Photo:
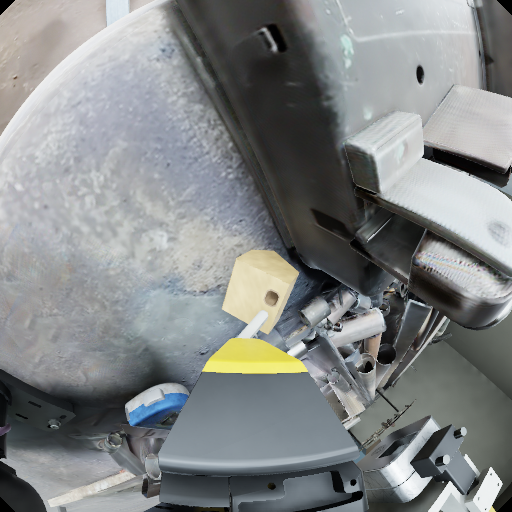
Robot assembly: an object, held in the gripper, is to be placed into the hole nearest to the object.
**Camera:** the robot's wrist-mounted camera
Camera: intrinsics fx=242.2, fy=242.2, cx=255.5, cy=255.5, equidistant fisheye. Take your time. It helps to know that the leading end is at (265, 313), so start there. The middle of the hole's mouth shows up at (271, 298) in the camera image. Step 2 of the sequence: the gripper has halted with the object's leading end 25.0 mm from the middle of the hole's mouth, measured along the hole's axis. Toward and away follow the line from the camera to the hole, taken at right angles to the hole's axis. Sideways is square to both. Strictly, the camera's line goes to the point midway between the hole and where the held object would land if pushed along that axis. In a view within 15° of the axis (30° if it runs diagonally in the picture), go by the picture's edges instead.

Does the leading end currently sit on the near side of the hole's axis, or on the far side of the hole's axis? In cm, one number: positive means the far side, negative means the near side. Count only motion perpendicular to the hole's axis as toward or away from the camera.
-0.5
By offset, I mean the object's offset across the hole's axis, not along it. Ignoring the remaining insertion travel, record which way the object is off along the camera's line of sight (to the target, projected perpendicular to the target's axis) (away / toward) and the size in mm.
Toward, 5 mm
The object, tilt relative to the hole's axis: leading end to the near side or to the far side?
near side
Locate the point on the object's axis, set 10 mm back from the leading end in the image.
(255, 325)
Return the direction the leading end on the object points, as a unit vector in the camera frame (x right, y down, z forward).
[0.53, -0.46, 0.71]
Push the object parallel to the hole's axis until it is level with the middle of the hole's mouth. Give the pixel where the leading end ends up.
(279, 296)
